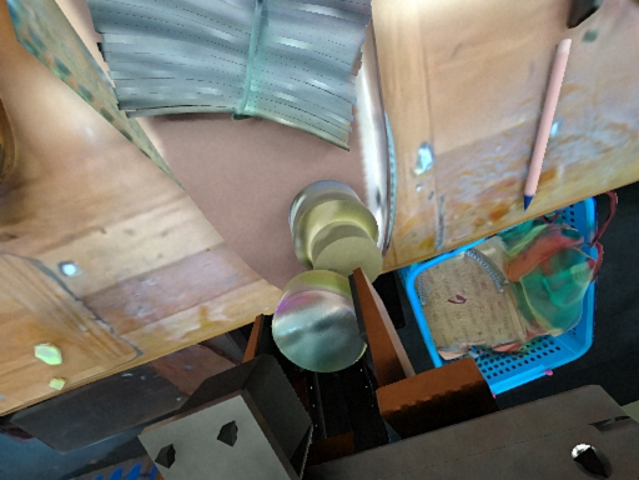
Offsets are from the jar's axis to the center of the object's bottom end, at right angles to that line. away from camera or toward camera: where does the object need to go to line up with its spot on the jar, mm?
toward camera, 15.7 mm
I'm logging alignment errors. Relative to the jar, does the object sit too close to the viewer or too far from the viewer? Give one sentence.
It sits too far from the viewer.
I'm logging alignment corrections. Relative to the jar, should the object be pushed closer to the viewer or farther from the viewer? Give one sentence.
It should be pushed closer to the viewer.
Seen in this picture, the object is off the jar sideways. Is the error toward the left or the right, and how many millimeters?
Toward the left, 21.1 mm
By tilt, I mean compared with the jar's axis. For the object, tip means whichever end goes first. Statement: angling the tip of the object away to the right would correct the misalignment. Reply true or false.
false
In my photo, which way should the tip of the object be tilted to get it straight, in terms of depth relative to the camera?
Toward the camera
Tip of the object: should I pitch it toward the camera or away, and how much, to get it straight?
Toward, 11.8°
